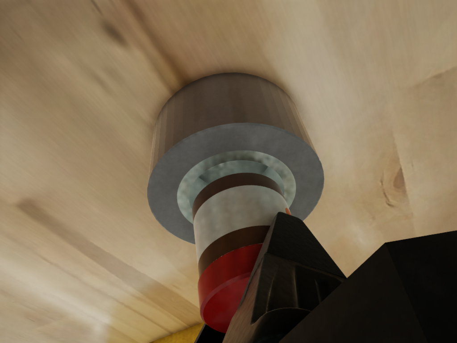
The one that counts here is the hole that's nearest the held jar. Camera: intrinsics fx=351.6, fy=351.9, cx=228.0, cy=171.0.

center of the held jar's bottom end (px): [237, 204]
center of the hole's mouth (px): [237, 197]
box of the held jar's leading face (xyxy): [192, 170, 281, 233]
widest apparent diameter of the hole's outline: 96 px
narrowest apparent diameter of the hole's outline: 66 px
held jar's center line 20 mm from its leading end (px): [245, 237]
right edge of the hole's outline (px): [284, 189]
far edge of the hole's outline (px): [241, 226]
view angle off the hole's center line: 47°
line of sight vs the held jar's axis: 48°
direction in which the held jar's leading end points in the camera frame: [-0.16, -0.65, 0.74]
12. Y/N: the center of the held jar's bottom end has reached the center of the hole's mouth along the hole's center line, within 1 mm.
no
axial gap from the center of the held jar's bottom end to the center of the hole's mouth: 5.5 mm
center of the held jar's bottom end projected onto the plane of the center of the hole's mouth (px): [236, 196]
